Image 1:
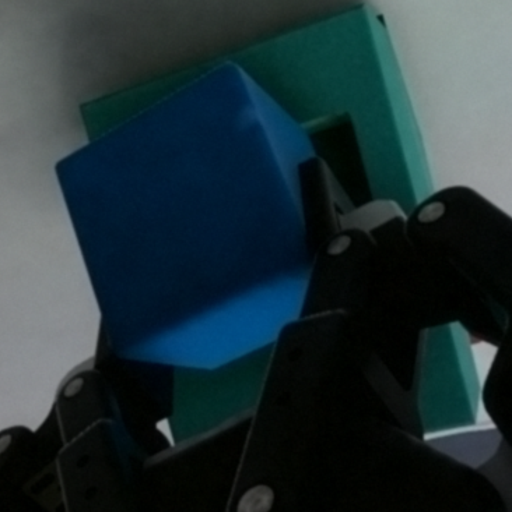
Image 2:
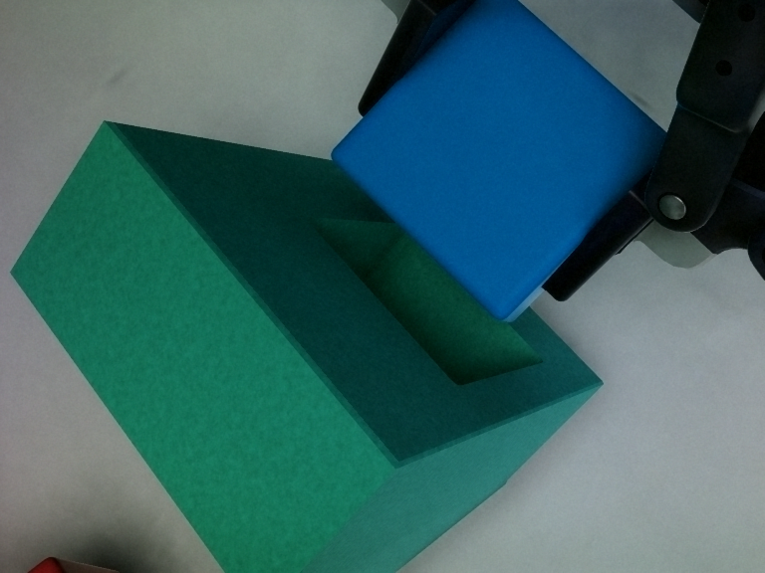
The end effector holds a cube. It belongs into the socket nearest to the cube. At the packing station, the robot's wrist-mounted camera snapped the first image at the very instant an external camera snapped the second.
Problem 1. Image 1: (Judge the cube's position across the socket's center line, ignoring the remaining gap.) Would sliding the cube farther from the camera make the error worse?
Yes
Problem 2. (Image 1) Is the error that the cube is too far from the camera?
Yes
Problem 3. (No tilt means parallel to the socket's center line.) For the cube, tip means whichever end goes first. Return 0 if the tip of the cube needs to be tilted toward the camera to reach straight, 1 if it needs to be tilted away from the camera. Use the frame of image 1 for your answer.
1
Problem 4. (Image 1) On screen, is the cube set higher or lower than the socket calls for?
lower
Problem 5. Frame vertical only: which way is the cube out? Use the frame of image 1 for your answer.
Toward the bottom
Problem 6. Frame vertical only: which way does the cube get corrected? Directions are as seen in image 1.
Toward the top
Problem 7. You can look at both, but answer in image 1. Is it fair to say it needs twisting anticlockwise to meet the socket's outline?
No
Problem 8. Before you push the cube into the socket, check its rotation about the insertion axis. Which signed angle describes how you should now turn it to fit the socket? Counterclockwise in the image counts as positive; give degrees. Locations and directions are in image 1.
-11°
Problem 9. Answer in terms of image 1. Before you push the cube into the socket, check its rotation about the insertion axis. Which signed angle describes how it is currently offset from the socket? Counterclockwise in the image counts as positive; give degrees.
+11°
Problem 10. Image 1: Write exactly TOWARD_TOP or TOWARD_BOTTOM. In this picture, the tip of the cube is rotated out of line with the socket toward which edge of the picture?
TOWARD_BOTTOM
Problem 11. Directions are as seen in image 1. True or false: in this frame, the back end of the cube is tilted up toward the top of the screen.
True
